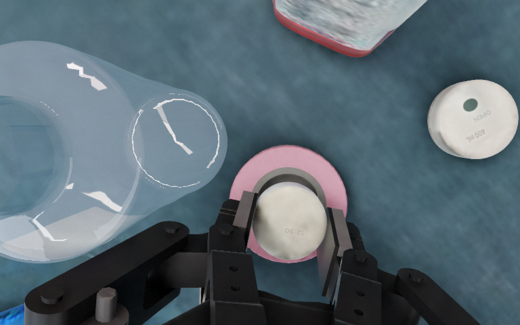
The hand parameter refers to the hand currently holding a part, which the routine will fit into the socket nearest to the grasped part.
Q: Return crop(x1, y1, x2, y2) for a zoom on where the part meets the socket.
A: crop(220, 140, 340, 260)
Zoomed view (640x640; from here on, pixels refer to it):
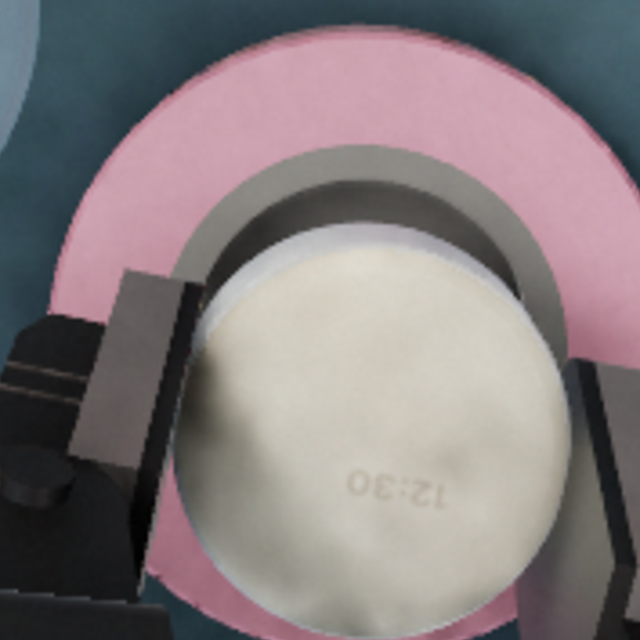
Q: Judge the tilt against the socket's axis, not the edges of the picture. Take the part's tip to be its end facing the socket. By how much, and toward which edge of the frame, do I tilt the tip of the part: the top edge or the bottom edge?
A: 2° toward the top edge
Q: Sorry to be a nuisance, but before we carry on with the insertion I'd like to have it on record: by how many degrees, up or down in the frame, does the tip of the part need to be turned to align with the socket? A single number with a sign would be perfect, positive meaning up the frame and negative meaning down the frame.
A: +2°
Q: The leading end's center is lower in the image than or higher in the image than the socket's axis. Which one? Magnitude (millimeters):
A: Higher, 0.5 mm
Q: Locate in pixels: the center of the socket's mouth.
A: x=361, y=348
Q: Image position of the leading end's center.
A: x=362, y=406
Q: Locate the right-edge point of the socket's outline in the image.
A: x=532, y=349
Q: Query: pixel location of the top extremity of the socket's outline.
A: x=362, y=179
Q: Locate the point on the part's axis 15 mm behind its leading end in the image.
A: x=372, y=437
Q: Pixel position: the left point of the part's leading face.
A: x=177, y=405
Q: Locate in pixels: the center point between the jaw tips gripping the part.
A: x=361, y=457
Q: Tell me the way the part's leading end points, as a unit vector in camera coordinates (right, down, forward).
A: [0.01, -0.05, 1.00]
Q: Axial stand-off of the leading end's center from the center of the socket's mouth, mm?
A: Can't tell exactly when looking along the axis: probably 18 to 43 mm. A look from the side would help.
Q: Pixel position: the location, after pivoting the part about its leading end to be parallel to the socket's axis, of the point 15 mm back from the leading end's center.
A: x=364, y=443
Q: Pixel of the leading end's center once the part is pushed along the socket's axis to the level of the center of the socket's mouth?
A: x=360, y=343
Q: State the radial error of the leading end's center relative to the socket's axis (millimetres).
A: 0.5 mm
